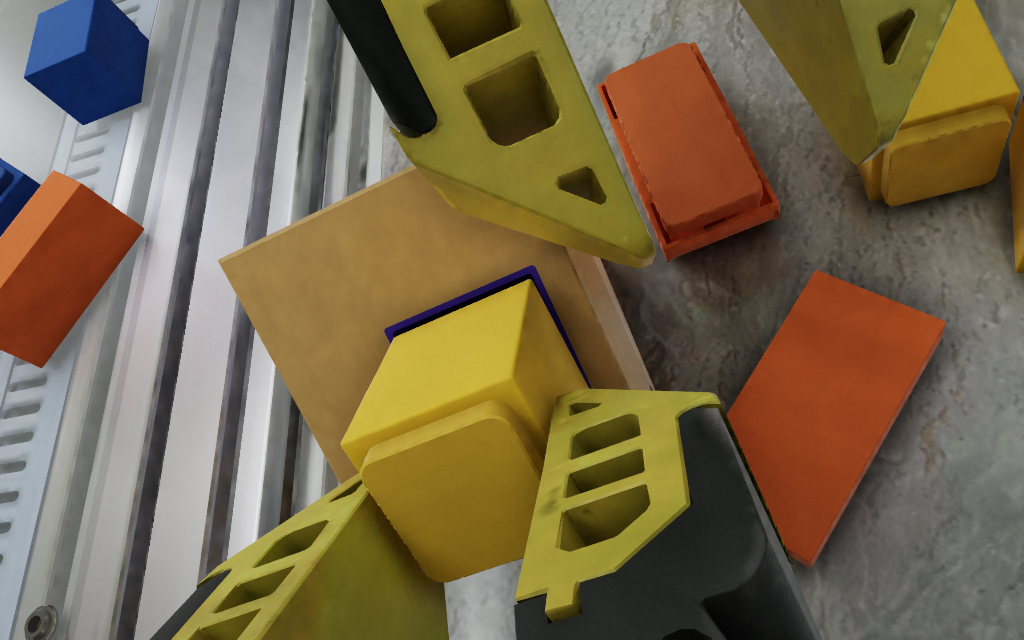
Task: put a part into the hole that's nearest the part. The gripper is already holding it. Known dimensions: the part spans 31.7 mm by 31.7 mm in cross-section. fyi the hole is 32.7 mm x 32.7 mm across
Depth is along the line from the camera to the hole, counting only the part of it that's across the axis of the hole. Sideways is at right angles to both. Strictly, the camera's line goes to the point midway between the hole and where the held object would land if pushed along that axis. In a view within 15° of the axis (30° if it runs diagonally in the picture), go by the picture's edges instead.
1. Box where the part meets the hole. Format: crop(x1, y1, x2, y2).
crop(300, 260, 660, 620)
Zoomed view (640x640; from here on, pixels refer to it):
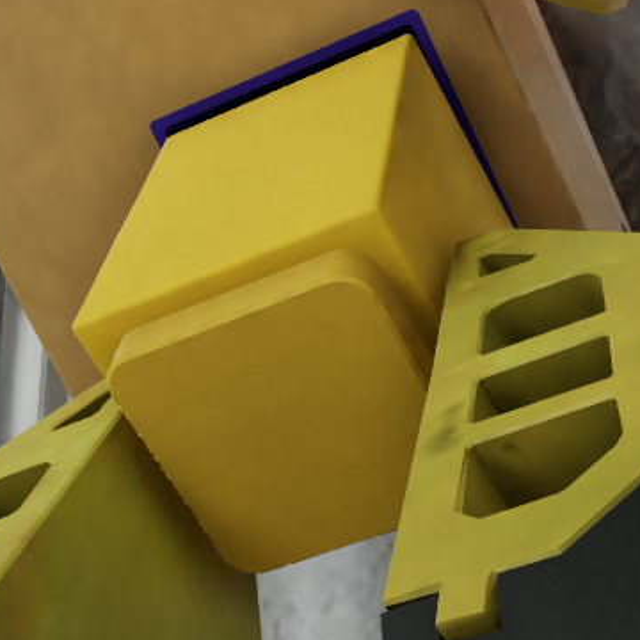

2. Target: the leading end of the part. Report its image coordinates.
(349, 199)

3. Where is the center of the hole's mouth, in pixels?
(343, 200)

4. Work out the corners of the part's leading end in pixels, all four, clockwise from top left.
(164, 138), (411, 31), (531, 260), (294, 349)

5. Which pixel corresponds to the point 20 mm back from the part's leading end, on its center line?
(327, 293)

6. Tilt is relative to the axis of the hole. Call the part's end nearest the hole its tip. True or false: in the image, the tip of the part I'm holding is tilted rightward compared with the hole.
False

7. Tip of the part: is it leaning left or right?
Left.

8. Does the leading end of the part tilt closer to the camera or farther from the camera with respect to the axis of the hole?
Closer

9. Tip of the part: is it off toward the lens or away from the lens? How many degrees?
Toward the lens, 7°

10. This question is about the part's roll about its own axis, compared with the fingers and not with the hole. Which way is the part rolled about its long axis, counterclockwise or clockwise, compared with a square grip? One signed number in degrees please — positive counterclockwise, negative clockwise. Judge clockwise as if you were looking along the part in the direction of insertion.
1

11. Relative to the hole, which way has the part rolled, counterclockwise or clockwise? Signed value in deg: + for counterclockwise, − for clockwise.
0

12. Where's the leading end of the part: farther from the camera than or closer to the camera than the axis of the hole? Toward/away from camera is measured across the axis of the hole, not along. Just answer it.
Closer

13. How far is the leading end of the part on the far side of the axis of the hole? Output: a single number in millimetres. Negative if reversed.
-1.6
